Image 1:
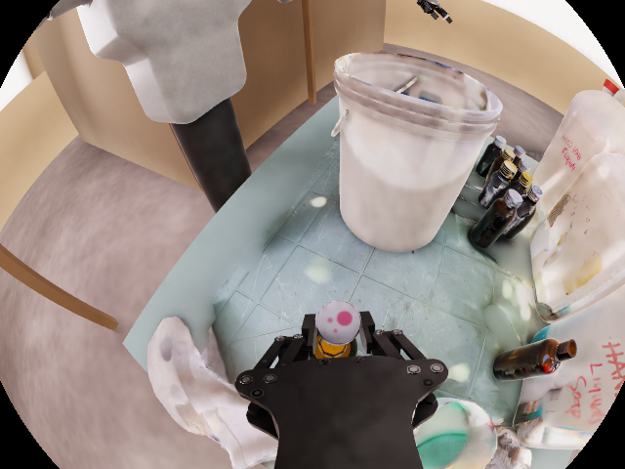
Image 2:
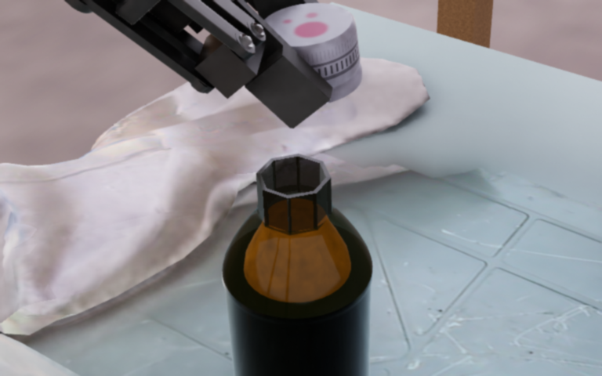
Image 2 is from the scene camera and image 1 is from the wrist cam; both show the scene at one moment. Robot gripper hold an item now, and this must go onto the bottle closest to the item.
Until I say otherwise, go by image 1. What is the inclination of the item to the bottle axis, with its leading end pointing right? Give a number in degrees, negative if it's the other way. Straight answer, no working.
+1.4

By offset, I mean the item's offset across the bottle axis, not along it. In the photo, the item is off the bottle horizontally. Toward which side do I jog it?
The left side

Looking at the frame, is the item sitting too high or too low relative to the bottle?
Too high

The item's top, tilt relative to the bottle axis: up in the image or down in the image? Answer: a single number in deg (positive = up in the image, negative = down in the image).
-5.6

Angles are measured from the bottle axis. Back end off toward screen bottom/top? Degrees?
Toward screen bottom, 5.6°
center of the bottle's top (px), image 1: (333, 342)
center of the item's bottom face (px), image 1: (337, 325)
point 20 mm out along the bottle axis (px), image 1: (334, 339)
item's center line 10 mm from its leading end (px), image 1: (338, 323)
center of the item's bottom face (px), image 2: (313, 80)
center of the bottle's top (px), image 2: (292, 175)
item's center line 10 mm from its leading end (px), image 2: (308, 50)
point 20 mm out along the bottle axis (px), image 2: (290, 122)
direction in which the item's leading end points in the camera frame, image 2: [0.12, 0.81, 0.57]
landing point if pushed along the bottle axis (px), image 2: (315, 180)
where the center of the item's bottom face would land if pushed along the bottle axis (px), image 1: (335, 333)

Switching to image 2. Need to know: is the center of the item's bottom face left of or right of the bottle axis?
right
